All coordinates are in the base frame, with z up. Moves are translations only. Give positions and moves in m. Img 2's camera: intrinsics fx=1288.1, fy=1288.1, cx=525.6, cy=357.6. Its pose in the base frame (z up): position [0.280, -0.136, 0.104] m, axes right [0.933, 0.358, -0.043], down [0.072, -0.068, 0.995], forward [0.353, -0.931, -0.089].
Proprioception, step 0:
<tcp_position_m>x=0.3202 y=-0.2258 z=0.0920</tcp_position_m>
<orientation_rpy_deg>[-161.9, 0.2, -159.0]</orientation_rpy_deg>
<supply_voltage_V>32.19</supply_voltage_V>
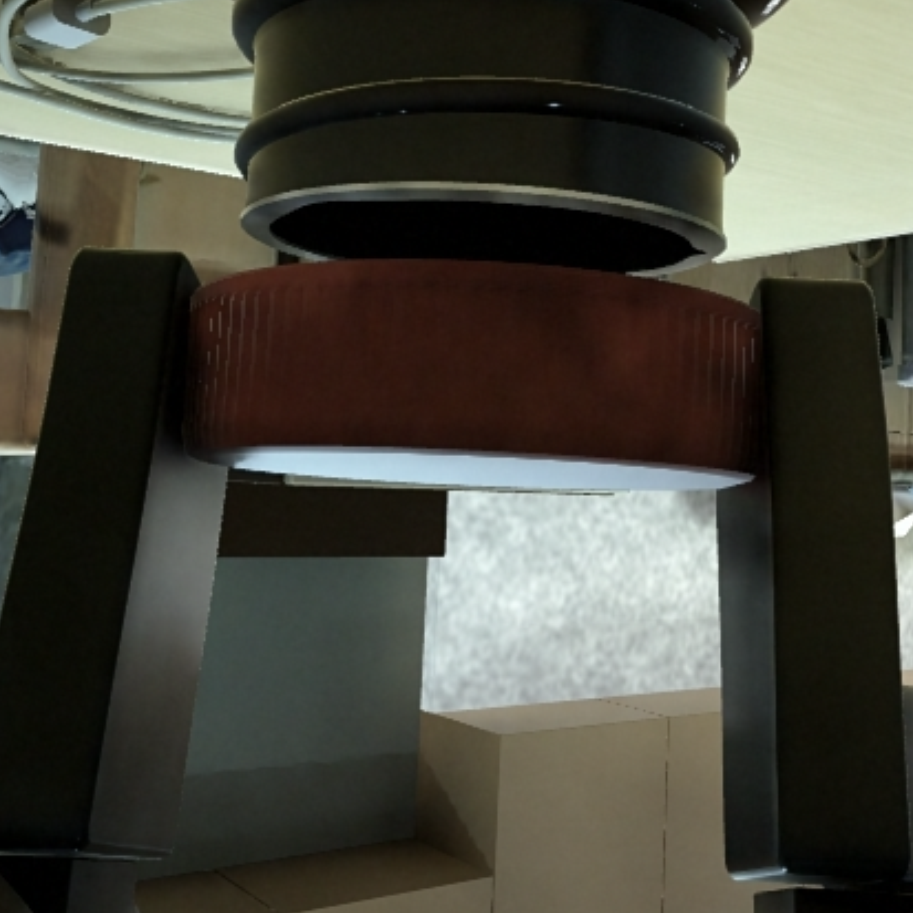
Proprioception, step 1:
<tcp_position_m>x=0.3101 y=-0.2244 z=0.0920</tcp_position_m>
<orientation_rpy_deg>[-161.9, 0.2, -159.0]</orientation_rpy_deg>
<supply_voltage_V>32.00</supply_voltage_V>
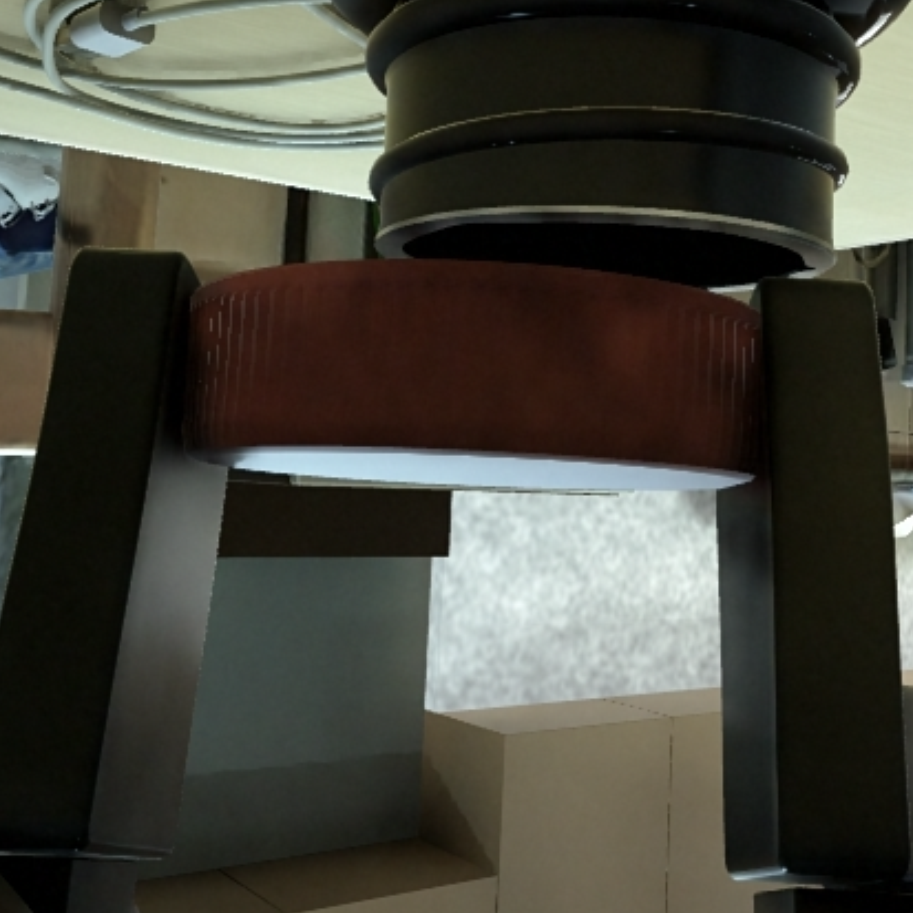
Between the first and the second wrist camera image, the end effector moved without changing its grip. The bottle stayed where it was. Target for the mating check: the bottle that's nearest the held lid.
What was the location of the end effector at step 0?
x=0.3202 y=-0.2258 z=0.0920
